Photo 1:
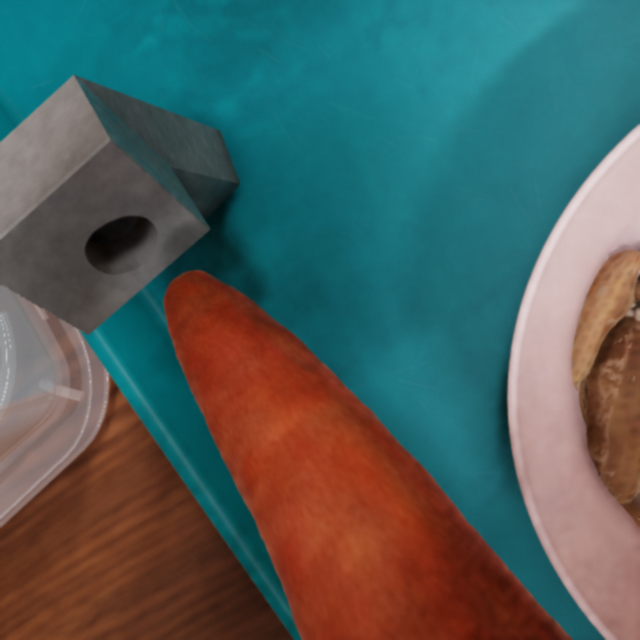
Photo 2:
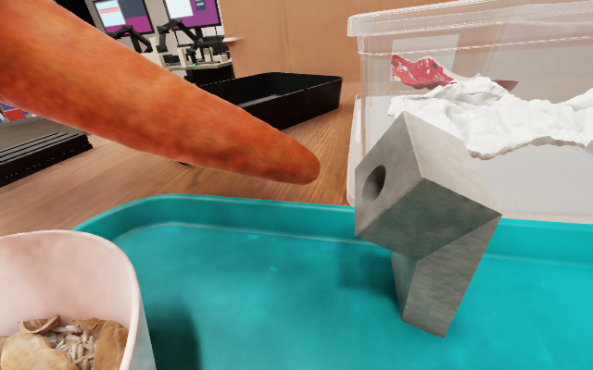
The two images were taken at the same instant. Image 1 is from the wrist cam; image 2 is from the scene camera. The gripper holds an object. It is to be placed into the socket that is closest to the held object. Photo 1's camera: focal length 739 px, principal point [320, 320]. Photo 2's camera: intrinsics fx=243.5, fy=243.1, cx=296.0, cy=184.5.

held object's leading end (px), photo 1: [183, 282]
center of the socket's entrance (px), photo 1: [122, 245]
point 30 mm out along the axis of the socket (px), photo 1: [177, 353]
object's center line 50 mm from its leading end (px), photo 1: [325, 504]
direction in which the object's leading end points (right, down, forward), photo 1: [-0.48, -0.59, 0.66]
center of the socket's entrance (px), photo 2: [373, 184]
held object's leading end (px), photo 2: [319, 174]
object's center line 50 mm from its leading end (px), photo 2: [137, 95]
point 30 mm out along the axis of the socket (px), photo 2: [287, 146]
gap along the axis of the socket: 18.9 mm
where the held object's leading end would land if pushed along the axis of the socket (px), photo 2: [375, 199]
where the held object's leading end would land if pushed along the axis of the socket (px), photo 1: [148, 219]

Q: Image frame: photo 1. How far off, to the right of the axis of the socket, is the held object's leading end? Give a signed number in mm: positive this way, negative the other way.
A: +6.3

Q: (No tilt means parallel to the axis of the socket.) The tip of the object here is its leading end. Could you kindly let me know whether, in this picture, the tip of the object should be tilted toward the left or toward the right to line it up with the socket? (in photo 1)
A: The tip should be tilted toward the right.

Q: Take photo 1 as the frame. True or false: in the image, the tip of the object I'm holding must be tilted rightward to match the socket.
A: True

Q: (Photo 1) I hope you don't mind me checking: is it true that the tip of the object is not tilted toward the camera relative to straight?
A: Yes

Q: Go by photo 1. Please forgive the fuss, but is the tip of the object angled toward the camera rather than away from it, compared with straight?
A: No

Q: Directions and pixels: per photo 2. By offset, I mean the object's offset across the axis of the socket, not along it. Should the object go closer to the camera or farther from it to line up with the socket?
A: Farther

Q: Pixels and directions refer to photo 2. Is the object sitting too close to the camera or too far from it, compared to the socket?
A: Too close
